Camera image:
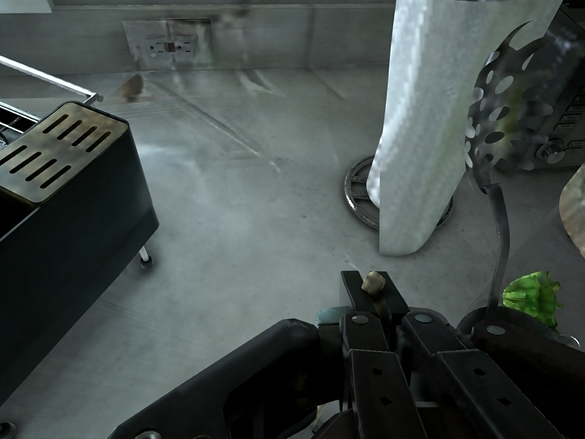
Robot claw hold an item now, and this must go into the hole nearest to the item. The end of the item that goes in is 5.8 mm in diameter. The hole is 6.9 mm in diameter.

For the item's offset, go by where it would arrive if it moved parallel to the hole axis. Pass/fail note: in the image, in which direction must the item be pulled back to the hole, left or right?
Right
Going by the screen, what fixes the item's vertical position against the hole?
Bring it lower
